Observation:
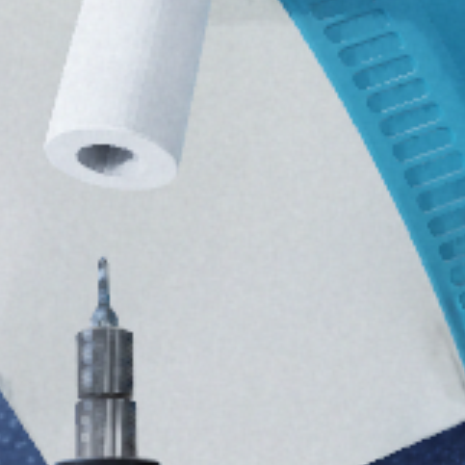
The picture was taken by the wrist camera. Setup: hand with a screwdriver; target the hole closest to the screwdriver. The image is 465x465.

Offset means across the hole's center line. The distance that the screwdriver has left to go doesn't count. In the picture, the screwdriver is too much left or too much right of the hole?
Too much right
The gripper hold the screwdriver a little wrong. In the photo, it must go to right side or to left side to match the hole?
Left side
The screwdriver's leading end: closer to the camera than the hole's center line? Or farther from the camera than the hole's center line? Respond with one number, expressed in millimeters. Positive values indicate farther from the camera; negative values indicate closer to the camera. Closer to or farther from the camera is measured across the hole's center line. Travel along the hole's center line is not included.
0
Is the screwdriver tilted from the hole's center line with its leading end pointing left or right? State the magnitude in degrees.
11° left
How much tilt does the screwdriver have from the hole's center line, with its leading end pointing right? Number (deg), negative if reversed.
-11
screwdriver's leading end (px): (102, 256)
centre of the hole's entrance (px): (111, 161)
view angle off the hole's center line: 63°
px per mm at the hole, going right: 6.8
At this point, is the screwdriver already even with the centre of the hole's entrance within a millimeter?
no
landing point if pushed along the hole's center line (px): (122, 163)
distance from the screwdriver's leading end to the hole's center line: 2 mm
